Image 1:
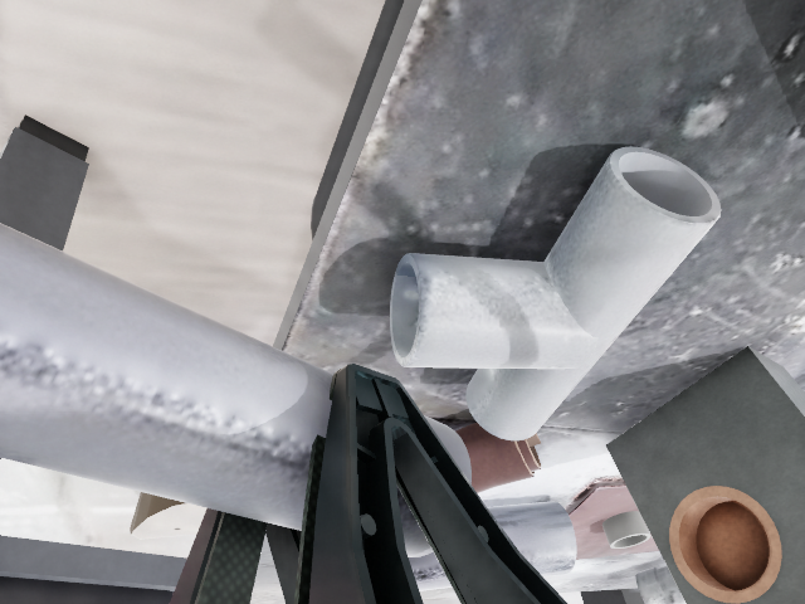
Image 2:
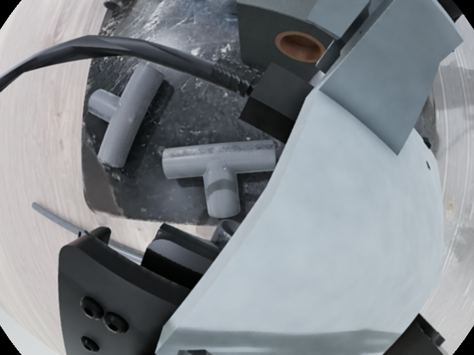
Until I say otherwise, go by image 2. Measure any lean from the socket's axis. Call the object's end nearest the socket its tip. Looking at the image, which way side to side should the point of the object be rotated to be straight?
Left
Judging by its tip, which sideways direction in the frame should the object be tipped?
Left
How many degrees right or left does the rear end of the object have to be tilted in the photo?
8° right.
